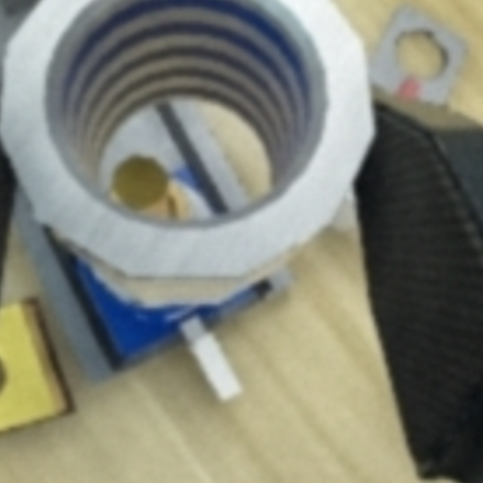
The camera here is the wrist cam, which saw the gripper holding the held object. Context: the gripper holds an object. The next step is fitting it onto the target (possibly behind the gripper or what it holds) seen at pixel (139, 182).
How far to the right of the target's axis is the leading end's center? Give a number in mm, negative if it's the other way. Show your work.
Leading end at (185, 181), target at (139, 182)
Gap along the axis ≈ 12.1 mm
Pushed straight on, it lands at (184, 195)
Its miss has a component of 44.3 px right
Scale that way ≈ 4.86 px/mm
Offset = 44.3 / 4.86 = 9.1 mm
=> +9.1

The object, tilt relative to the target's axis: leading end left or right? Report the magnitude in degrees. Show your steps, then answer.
Leading end at (185, 181)
30 mm back along its center line: (185, 126)
If it were straight, that would be at (189, 129)
The difference has a component of 3.5 px left
At about 7.08 px/mm, that's 3.5 / 7.08 = 0.5 mm
Its upper end leans asin(0.5 / 30) = 1° that way, so its leading end points right
=> 1° right

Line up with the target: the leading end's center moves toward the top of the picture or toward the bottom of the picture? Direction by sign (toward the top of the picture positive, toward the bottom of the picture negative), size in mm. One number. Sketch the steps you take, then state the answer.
Leading end at (185, 181), target at (139, 182)
Gap along the axis ≈ 12.1 mm
Pushed straight on, it lands at (184, 195)
Its miss has a component of 13.3 px toward the bottom of the picture
Scale that way ≈ 4.7 px/mm
Offset = 13.3 / 4.7 = 2.8 mm
=> +2.8

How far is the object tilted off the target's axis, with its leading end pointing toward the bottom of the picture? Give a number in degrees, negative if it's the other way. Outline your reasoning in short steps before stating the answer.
Leading end at (185, 181)
30 mm back along its center line: (185, 126)
If it were straight, that would be at (189, 129)
The difference has a component of 2.6 px toward the top of the picture
At about 6.69 px/mm, that's 2.6 / 6.69 = 0.4 mm
Its upper end leans asin(0.4 / 30) = 1° that way, so its leading end points toward the bottom of the picture
=> +1
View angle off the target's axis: 14°
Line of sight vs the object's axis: 15°
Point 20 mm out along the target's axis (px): (134, 154)
